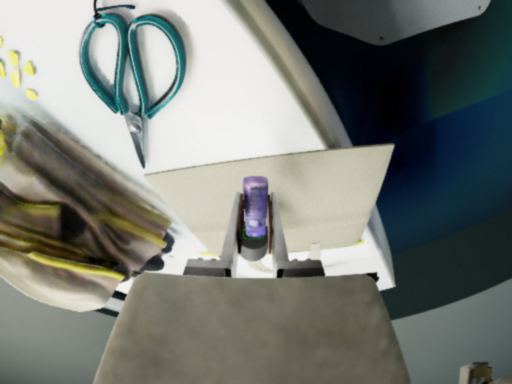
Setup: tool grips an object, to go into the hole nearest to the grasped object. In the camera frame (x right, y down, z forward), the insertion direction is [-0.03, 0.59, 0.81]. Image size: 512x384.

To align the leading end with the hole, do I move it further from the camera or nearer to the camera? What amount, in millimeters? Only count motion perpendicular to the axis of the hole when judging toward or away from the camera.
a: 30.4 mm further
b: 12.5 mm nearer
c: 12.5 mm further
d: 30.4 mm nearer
c
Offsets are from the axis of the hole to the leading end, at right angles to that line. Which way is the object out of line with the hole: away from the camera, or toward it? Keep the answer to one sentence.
It is out of line toward the camera.
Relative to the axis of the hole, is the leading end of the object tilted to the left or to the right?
right
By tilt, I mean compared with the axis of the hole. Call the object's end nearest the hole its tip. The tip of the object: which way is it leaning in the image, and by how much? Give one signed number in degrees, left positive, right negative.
-2°
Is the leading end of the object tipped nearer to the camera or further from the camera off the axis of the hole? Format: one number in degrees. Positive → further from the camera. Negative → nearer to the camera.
-4
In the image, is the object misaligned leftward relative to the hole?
No
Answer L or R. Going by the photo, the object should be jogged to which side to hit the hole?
L
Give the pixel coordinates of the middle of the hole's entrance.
[253, 233]
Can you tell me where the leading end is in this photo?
[255, 233]
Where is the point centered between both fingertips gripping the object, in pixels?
[255, 204]
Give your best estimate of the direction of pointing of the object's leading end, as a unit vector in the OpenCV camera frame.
[0.01, 0.65, 0.76]
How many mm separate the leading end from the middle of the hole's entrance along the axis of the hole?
Unclear from this far: roughly 6 to 36 mm. A closer look would help.
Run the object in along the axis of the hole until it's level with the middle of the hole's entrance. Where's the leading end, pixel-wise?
[255, 243]
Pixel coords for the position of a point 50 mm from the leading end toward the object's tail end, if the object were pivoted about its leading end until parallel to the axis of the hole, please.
[257, 208]
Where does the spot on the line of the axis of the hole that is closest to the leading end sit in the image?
[253, 223]
